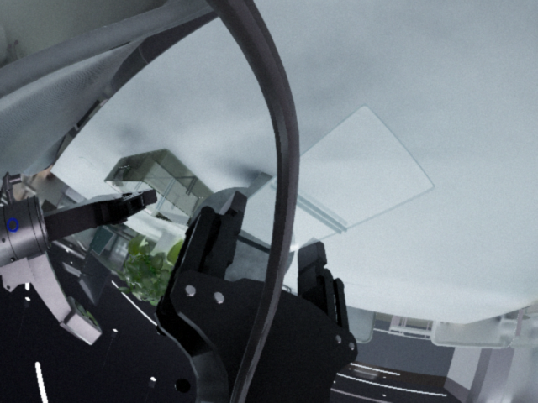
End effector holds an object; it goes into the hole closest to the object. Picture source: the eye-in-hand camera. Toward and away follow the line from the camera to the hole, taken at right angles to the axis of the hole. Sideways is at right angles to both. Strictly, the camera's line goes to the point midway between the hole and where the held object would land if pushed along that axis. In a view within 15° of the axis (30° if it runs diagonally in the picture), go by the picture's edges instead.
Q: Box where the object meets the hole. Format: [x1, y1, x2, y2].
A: [120, 90, 420, 390]
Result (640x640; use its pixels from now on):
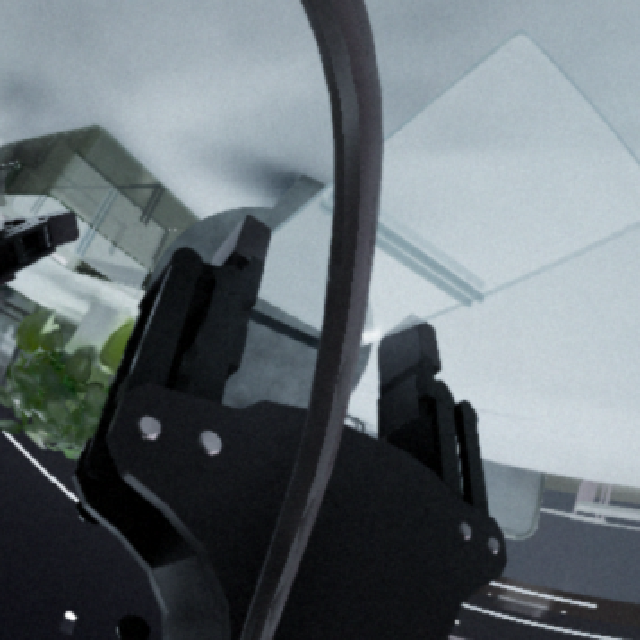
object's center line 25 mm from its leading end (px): x=336, y=288

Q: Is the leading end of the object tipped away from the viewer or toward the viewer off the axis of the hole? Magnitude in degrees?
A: toward, 16°

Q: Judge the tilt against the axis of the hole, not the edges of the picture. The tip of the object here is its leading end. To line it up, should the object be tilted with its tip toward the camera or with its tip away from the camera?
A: Tilt it 16° with its tip away from the camera.

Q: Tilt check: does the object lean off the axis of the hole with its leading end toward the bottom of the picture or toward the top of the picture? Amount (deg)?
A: 0°

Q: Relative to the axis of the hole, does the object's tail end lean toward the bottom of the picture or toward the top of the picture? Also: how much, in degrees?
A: 0°
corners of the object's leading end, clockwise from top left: x=225, y=272, x=354, y=344, x=352, y=349, x=223, y=277
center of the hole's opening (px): x=264, y=320
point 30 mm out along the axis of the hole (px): x=285, y=307

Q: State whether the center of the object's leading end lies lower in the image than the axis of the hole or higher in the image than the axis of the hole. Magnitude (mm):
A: lower, 3 mm

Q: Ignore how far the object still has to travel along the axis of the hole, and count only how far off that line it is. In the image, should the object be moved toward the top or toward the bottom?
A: Top
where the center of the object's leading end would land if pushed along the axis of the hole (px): x=266, y=326

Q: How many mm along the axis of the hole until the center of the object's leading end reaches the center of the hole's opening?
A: Can't tell exactly from this far: about 22 to 42 mm. A closer look would help.
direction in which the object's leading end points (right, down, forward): [-0.54, 0.39, 0.75]
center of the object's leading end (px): x=292, y=313
